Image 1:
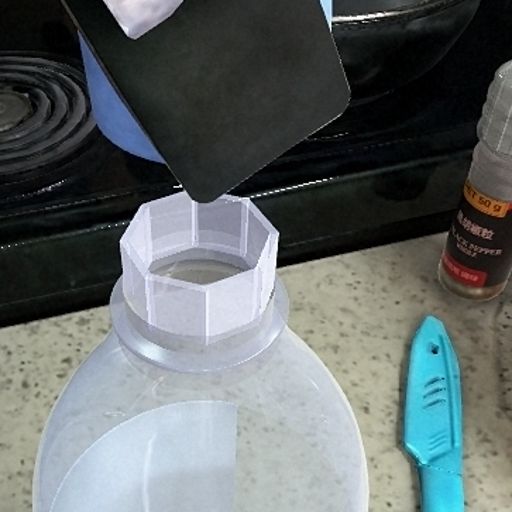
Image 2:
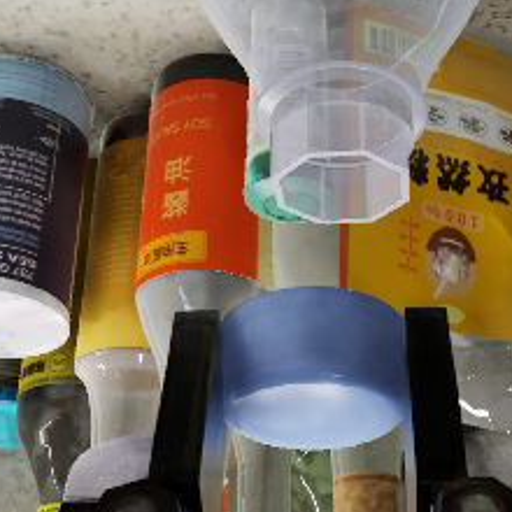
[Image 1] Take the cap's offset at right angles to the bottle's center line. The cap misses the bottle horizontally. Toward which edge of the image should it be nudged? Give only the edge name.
left

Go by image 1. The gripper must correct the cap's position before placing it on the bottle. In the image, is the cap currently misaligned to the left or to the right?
To the right

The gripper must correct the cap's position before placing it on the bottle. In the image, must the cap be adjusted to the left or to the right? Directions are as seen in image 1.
To the left

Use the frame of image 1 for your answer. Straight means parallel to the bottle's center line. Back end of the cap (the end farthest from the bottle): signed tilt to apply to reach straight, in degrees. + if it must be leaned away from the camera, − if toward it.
2°

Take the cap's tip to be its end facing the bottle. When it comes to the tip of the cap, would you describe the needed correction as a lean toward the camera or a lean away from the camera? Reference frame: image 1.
Toward

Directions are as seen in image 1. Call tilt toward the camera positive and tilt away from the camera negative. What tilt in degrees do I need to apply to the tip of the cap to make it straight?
+2°

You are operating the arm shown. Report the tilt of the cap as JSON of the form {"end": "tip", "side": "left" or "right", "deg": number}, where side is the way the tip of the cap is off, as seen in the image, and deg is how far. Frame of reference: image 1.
{"end": "tip", "side": "right", "deg": 5}

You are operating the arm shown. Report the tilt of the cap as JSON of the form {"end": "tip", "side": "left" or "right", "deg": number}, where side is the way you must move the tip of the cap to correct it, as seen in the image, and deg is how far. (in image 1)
{"end": "tip", "side": "left", "deg": 5}

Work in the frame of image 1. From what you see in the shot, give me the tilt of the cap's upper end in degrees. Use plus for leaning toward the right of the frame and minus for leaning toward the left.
-5°

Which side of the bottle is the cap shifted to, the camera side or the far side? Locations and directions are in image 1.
The camera side, 4.8 mm.

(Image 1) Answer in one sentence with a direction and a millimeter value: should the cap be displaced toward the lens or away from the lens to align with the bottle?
It should be displaced 4.8 mm away from the lens.
